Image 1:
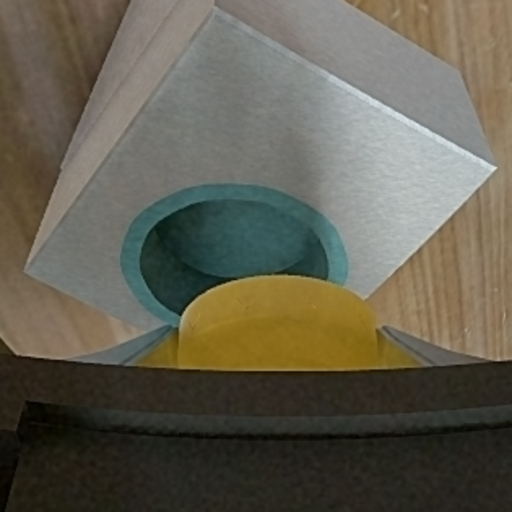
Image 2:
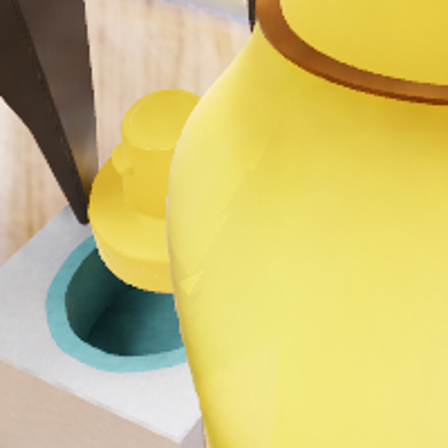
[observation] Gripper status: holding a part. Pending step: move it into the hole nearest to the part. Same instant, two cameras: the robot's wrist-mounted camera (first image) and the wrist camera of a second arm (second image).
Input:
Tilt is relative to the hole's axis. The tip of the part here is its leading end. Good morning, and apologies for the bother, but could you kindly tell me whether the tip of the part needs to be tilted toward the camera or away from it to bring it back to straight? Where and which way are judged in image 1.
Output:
Away
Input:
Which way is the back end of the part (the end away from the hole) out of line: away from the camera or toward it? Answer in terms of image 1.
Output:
Away from the camera
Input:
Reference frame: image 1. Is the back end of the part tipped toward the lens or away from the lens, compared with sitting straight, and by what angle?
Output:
Away from the lens, 7°
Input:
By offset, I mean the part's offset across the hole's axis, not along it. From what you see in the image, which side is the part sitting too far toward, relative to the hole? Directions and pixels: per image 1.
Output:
The right
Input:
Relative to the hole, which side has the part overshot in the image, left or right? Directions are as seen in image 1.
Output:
Right
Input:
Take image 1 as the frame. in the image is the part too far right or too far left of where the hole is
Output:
too far right
